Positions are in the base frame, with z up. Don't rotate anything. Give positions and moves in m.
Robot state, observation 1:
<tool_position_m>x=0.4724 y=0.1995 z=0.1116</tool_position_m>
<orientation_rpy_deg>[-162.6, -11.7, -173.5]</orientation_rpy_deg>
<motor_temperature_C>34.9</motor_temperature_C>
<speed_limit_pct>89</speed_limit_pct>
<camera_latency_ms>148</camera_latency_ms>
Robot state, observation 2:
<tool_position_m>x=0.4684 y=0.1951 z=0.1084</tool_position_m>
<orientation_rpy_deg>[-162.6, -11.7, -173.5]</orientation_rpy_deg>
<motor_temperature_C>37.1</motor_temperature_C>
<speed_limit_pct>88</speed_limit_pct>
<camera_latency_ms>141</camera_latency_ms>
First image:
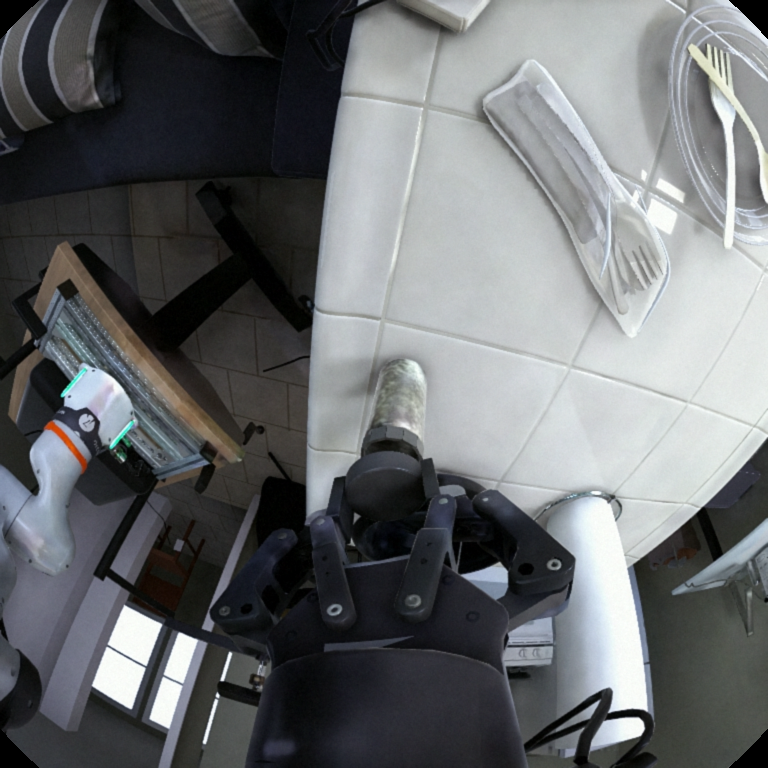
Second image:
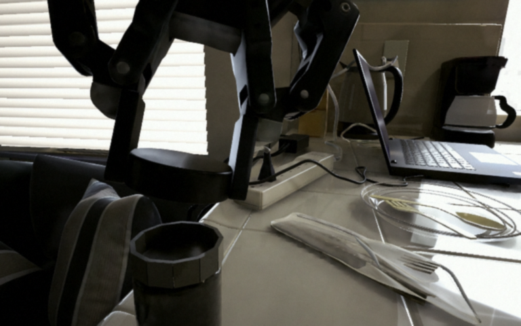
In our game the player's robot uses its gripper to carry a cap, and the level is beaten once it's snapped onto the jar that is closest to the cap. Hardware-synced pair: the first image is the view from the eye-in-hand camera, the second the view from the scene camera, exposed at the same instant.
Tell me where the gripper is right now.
x=0.4684 y=0.1951 z=0.1084
